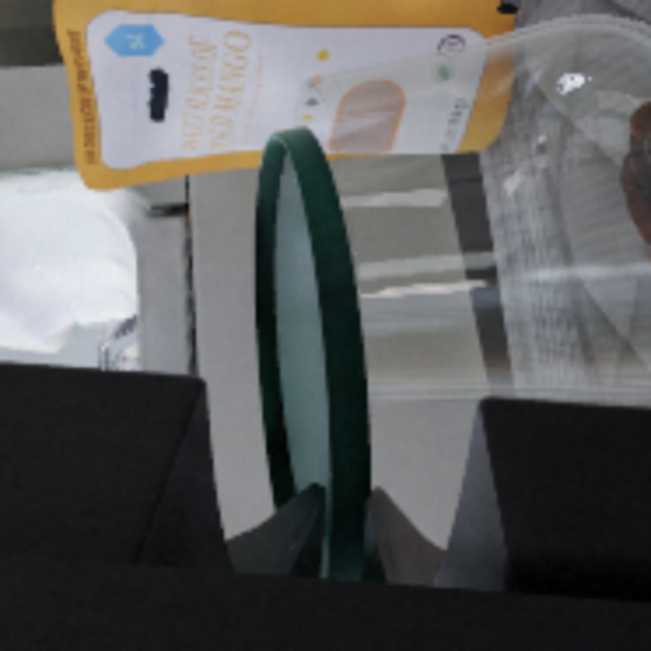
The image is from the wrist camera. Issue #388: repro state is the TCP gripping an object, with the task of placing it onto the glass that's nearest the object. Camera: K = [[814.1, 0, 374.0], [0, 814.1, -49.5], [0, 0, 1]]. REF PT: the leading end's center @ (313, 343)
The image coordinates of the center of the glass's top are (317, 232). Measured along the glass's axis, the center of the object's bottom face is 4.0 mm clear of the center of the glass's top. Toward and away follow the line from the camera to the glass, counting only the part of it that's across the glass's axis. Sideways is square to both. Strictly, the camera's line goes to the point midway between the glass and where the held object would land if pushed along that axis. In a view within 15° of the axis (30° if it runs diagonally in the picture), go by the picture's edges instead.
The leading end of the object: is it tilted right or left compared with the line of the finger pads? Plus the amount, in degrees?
Right, 73°
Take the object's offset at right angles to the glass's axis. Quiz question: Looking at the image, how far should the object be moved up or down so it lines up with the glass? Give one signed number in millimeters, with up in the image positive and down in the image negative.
+22.3 mm
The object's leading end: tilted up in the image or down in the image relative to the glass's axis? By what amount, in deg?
Down, 1°
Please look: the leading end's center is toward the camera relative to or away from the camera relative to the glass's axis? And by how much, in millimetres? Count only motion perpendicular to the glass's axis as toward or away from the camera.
Hard to tell from this view: probably between 15.0 mm toward and 3.0 mm away. I'd look again from closer, or from another side.
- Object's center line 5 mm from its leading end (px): (290, 346)
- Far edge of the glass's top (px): (294, 243)
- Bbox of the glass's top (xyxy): [290, 77, 354, 405]
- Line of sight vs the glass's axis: 80°
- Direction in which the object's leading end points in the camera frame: [0.96, -0.01, 0.27]
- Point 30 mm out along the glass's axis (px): (181, 249)
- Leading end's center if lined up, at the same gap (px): (299, 234)
